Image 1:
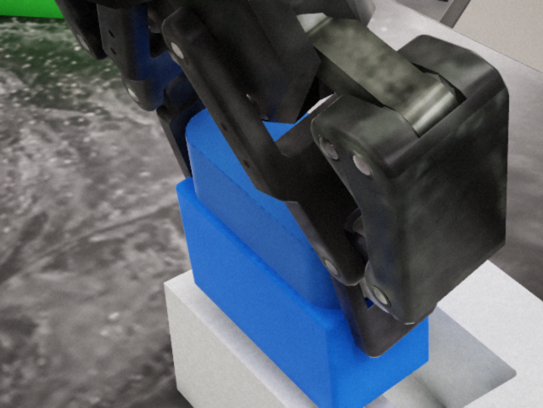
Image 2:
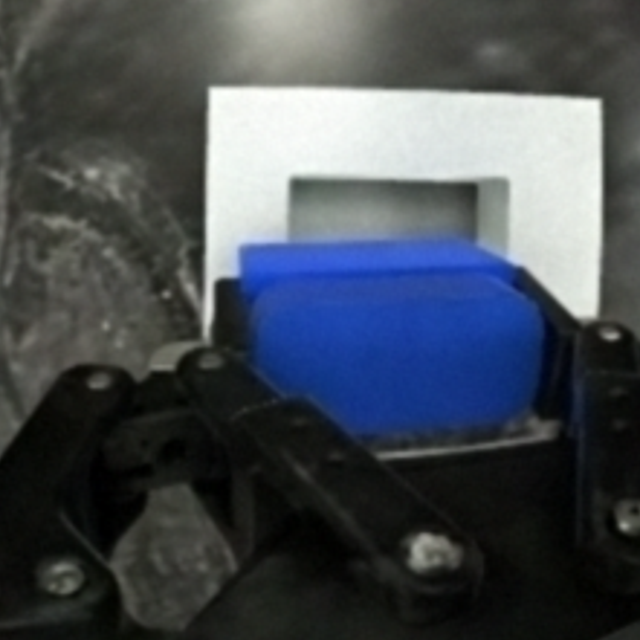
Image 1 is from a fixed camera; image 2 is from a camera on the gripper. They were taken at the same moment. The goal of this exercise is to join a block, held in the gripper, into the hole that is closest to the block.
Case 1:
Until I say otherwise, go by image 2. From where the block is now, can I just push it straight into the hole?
Not yet. Tilt the block's tail end 5.0° to the left and 6.6° toward the top of the picture, pivoting on its leading end. Twist it 2.0° clockwise, as seen from its tail end. Move the block 14 mm to the right and 18 mm toward the top of the picture. Then push it straight in.
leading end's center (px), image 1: [307, 319]
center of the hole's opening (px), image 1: [391, 331]
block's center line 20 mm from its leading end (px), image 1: [302, 270]
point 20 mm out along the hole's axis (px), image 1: [392, 275]
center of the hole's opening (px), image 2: [400, 232]
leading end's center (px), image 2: [353, 297]
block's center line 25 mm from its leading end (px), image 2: [372, 322]
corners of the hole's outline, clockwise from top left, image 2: [288, 172], [509, 177], [506, 289], [286, 288]
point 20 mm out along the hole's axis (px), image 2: [413, 235]
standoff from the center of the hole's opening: 5 mm
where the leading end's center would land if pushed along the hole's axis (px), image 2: [352, 295]
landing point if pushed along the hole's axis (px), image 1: [308, 332]
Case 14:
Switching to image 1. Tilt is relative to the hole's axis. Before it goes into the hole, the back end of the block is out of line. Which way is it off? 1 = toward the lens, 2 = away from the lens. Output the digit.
1
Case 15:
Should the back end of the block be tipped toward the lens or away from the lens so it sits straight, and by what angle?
Away from the lens, 8.0°
